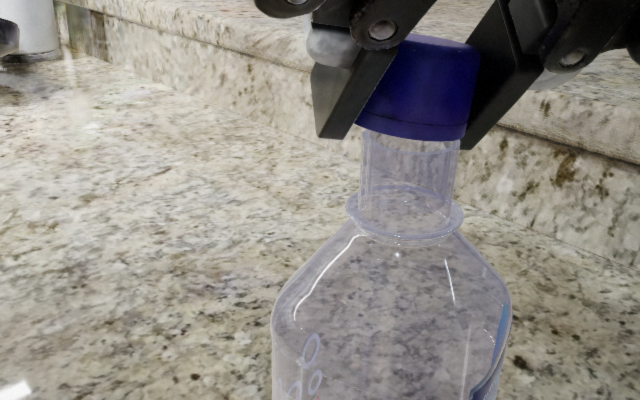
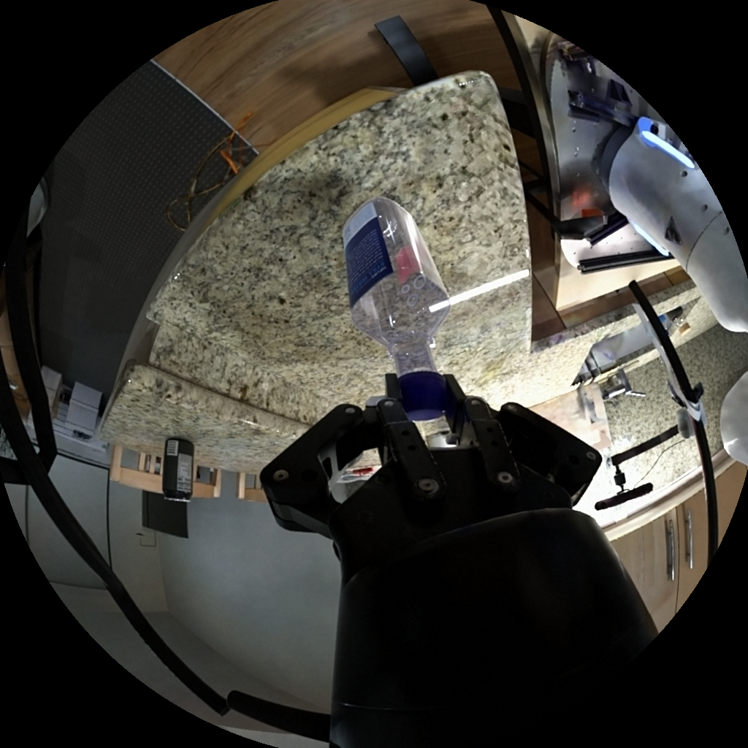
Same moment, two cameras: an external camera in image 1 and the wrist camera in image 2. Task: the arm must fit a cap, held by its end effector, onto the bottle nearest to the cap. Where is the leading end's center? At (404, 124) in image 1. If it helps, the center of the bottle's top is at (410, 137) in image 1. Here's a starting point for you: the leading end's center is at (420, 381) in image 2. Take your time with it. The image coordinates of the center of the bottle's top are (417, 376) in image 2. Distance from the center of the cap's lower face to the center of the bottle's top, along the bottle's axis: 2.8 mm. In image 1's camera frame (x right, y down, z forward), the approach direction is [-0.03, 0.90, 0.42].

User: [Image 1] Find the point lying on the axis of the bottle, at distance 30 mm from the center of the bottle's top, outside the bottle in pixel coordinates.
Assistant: (422, 17)

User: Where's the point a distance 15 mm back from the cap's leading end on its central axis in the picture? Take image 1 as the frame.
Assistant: (415, 66)

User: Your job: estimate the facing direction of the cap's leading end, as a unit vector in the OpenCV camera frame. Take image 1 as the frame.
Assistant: [-0.14, 0.93, 0.35]

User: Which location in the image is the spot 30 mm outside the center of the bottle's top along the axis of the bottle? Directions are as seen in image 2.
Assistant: (427, 422)

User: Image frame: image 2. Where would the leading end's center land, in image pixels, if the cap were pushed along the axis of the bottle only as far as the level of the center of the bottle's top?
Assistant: (419, 377)

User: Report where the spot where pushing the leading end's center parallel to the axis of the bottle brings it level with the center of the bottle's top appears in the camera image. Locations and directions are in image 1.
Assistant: (403, 134)

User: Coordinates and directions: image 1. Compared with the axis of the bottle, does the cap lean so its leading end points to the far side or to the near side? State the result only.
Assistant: Near side

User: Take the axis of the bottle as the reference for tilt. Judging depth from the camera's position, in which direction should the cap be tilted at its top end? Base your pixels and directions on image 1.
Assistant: Toward the camera's position

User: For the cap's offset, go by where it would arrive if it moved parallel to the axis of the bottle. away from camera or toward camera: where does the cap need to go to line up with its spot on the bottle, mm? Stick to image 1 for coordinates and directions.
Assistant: toward camera, 1.7 mm

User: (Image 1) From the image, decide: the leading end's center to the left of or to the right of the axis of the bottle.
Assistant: Left

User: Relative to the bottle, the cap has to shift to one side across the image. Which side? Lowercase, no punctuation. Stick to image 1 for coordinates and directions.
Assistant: right

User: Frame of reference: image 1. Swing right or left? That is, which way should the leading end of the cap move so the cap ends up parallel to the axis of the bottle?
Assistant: Right

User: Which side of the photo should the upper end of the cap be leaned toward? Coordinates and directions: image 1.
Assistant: The left.
